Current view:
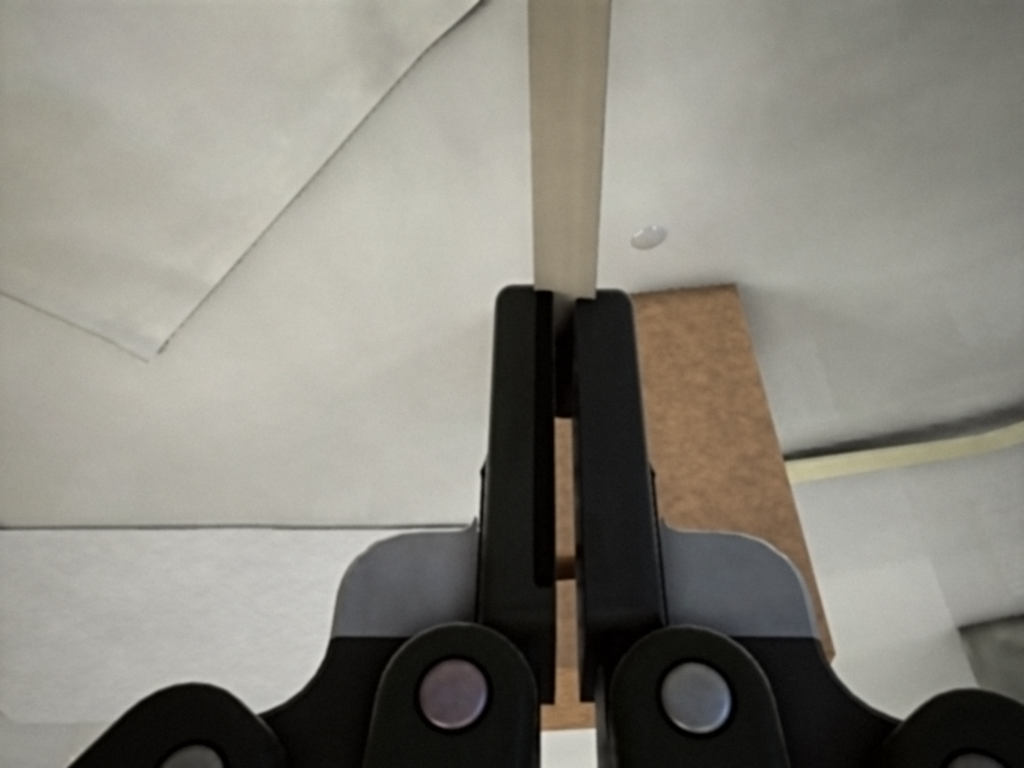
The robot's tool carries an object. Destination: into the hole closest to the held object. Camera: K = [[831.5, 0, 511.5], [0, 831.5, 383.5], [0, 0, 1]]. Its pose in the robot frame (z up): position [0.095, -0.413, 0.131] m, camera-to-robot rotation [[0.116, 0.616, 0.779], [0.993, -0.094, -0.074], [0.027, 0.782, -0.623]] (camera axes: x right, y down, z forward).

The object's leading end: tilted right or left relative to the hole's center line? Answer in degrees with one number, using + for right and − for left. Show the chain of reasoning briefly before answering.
Leading end at x=563, y=415
30 mm back along its center line: x=566, y=222
If it were straight, that would be at x=542, y=235
The difference has a component of 26.0 px right
At about 10.17 px/mm, that's 26.0 / 10.17 = 2.6 mm
Its back end leans asin(2.6 / 30) = 5° that way, so its leading end points left
So: -5
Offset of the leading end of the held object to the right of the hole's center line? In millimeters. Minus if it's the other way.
1.0
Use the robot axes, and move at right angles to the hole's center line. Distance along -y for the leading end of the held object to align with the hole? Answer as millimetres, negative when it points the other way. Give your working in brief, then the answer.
Move right ≈ -1.0 mm, along [0.00, 1.00, -0.04]
Move to the far side ≈ 4.2 mm, along [0.00, -0.04, -1.00]
y: -1.0 × 1.0 + 4.2 × -0.04 = -1.2 mm
So: 1.2
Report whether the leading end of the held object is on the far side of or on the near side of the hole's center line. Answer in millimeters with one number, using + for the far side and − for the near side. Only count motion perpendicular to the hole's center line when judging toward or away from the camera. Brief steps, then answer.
Leading end at x=563, y=415, hole at x=574, y=564
Gap along the axis ≈ 50.5 mm
Pushed straight in, it lands at x=583, y=586
Its miss has a component of 22.5 px to the near side
Scale that way ≈ 5.31 px/mm
Offset = 22.5 / 5.31 = 4.2 mm
So: -4.2
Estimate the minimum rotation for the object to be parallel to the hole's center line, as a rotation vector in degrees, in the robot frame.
[0, 3, 5]
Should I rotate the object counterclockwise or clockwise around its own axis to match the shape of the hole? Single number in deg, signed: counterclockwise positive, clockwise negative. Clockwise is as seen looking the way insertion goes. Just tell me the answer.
9
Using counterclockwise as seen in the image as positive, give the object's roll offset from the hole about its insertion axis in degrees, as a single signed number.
-9
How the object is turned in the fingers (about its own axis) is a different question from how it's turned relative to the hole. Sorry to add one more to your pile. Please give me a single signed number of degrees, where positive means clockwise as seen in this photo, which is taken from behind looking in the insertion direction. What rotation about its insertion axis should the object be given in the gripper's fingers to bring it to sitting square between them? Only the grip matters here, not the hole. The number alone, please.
-6
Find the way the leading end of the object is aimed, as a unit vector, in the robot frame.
[0.99, -0.08, 0.06]
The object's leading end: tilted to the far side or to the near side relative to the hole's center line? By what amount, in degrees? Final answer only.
near side, 3 degrees
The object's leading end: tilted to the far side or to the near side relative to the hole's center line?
near side
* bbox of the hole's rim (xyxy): [542, 547, 607, 582]
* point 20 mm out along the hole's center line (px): x=567, y=508
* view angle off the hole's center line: 26 degrees
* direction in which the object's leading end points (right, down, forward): [0.03, 0.66, 0.75]
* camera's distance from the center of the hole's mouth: 15.1 cm
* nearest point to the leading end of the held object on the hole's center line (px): x=551, y=390
